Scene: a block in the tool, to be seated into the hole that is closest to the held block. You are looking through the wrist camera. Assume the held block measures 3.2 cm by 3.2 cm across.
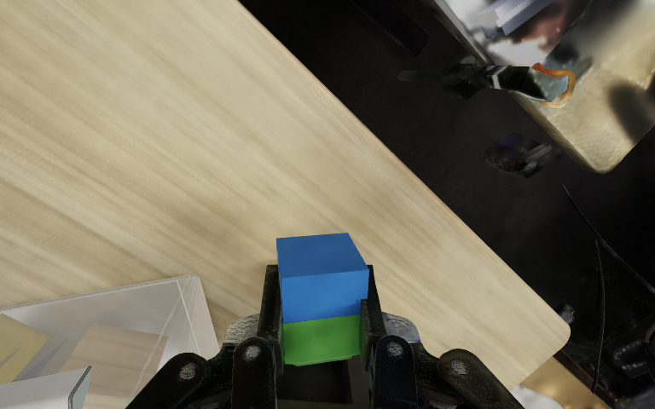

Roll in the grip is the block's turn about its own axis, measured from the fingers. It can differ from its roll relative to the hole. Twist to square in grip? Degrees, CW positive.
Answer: +9°

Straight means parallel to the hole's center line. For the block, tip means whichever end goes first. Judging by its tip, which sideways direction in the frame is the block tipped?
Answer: Right

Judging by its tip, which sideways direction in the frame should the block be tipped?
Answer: Left

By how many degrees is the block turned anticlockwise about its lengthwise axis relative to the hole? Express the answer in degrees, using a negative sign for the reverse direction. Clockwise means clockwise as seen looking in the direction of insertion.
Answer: 8

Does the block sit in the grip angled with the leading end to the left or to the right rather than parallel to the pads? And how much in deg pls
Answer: right, 1°

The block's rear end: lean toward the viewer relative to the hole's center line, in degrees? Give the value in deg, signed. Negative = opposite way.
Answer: 2

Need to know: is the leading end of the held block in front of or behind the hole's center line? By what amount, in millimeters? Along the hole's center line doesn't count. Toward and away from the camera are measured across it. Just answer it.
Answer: in front, 0.4 mm

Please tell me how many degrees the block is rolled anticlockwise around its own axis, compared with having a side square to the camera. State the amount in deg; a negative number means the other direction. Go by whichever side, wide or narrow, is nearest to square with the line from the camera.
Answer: 9
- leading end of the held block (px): (318, 339)
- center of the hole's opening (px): (313, 370)
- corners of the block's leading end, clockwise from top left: (286, 323), (341, 316), (356, 358), (291, 368)
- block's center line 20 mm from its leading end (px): (318, 302)
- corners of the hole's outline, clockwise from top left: (280, 341), (345, 346), (352, 404), (274, 398)
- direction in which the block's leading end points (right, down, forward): [-0.01, 0.94, 0.35]
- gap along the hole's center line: 17.7 mm
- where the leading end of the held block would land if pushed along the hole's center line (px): (313, 370)
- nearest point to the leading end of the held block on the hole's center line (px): (319, 339)
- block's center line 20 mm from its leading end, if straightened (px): (325, 302)
